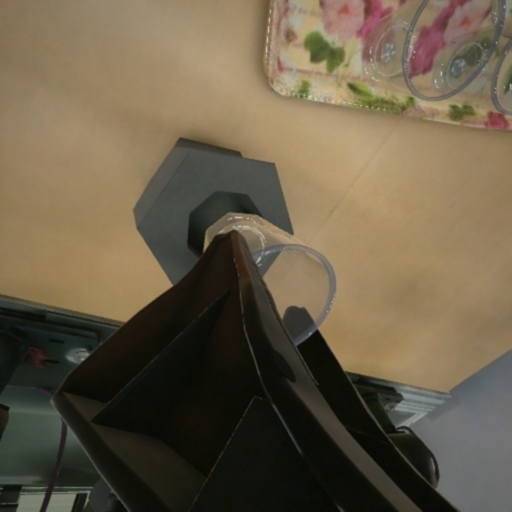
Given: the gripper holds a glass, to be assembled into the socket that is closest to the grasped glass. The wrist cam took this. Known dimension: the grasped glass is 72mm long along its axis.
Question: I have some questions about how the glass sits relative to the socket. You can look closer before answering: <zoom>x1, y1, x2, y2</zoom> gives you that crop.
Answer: <zoom>130, 140, 350, 360</zoom>
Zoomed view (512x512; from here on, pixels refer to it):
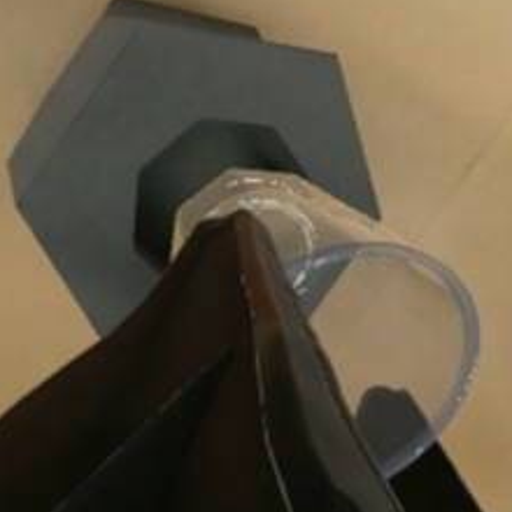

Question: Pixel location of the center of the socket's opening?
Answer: [226, 213]

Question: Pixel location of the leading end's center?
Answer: [248, 242]

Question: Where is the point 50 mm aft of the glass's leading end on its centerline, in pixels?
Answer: [305, 331]

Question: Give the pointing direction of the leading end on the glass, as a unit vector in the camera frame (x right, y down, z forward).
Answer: [-0.33, -0.45, 0.83]

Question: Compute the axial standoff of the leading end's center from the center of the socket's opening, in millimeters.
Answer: 7.2 mm

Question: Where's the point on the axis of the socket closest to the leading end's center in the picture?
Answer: [235, 220]

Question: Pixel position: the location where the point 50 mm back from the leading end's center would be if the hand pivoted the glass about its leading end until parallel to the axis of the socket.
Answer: [329, 312]

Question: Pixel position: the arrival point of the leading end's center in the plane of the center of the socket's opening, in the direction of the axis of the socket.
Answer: [239, 234]

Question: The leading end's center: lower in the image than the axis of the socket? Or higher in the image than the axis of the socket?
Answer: Lower

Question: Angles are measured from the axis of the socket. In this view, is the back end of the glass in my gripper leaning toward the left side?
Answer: Yes

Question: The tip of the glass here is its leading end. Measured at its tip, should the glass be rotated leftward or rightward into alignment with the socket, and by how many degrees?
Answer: Leftward, 6.7°

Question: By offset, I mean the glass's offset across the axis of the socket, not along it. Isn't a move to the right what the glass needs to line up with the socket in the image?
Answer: No

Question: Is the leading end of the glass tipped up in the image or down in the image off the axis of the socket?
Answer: Up
